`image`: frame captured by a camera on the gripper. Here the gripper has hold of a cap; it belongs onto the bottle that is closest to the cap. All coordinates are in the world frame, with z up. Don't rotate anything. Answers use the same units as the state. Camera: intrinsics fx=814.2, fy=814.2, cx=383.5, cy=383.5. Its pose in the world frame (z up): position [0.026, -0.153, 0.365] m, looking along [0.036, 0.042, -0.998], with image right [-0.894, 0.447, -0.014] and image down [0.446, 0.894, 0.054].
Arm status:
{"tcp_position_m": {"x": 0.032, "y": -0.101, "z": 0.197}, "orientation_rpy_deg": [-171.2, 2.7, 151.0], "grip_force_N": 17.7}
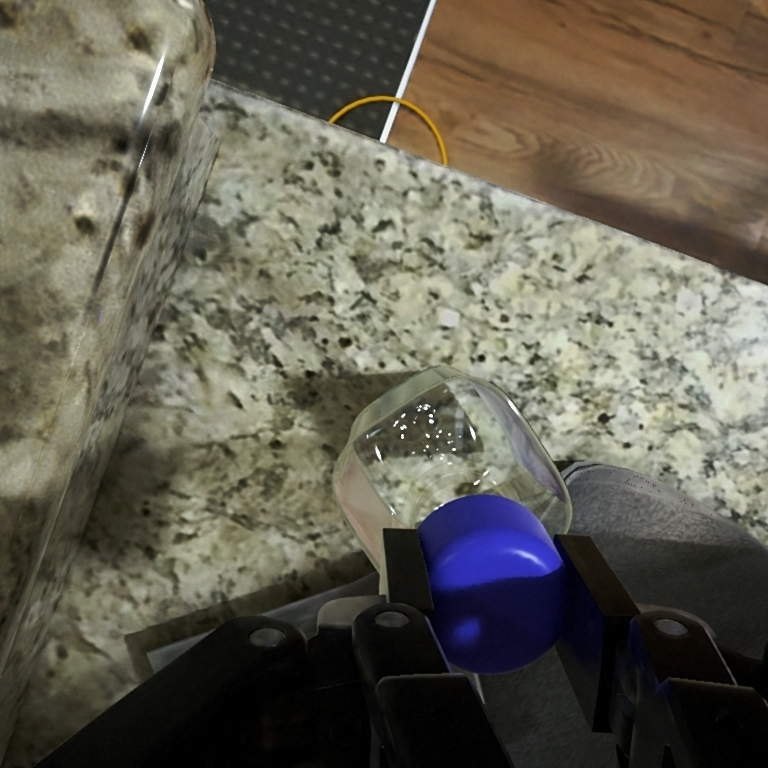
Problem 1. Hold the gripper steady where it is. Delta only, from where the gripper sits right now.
{"x": 0.000, "y": 0.000, "z": 0.000}
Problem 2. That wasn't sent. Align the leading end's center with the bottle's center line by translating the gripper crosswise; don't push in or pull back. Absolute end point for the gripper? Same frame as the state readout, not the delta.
{"x": 0.032, "y": -0.102, "z": 0.197}
